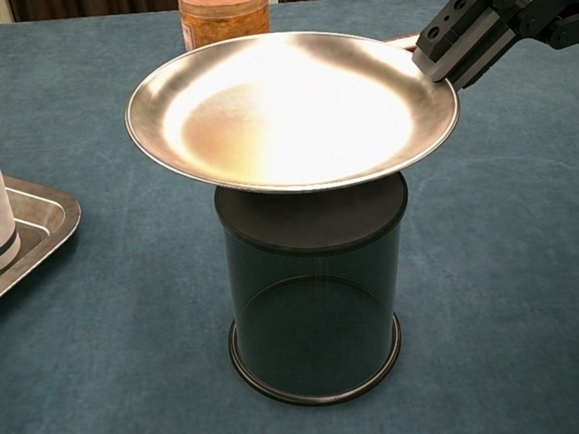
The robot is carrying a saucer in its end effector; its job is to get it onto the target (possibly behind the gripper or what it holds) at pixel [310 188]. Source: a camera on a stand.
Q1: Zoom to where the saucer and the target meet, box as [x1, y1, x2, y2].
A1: [110, 20, 470, 380]
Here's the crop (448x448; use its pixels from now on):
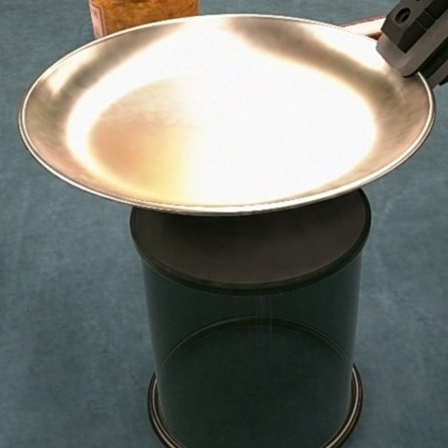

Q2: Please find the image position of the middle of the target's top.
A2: (249, 209)

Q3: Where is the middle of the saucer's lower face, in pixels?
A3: (226, 127)

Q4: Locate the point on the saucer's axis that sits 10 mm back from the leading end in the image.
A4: (225, 101)

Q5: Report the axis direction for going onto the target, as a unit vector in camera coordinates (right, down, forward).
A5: [0.05, 0.79, 0.61]

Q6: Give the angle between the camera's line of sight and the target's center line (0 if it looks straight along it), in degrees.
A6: 55°

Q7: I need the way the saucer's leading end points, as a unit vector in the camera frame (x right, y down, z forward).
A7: [0.04, 0.79, 0.61]

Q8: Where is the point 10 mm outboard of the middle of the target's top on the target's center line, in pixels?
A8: (248, 185)

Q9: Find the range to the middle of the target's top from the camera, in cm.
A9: 27.9 cm

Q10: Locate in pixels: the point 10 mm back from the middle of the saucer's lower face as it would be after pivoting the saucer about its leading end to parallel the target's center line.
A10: (225, 101)

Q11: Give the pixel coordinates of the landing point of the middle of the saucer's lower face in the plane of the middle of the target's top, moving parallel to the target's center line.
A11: (229, 181)

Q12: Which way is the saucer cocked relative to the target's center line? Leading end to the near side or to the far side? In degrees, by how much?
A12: 0°

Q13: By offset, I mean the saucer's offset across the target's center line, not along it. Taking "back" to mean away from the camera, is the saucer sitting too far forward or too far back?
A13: too far back

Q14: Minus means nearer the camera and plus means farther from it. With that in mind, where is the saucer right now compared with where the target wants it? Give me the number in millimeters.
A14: +19 mm

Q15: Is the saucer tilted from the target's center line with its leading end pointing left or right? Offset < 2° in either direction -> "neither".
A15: neither
